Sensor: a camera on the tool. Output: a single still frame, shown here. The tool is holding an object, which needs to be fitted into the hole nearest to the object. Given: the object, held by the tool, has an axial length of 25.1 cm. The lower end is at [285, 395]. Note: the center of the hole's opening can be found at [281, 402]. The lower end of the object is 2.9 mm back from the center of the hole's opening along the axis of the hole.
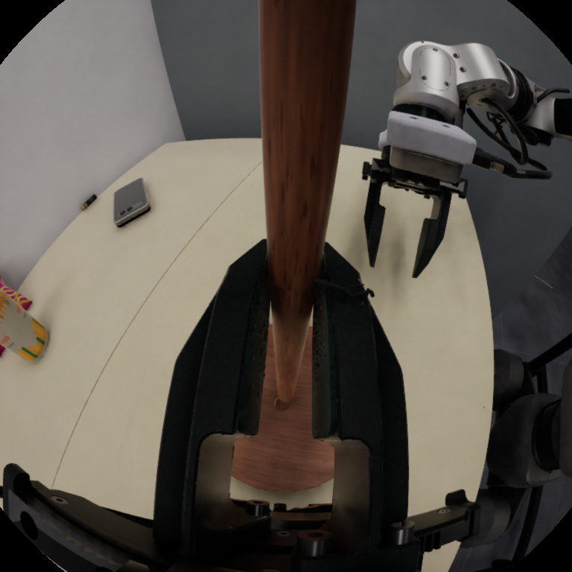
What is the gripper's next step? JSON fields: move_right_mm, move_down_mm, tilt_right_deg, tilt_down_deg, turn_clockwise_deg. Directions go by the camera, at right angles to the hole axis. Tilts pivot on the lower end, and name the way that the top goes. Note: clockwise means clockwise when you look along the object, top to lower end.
{"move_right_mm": -3.3, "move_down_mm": 5.8, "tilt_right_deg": -5, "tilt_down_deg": 0, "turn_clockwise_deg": 0}
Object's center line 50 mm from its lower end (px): [286, 379]
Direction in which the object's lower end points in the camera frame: [-0.01, 0.58, 0.81]
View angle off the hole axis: 11°
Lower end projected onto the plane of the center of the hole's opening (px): [286, 395]
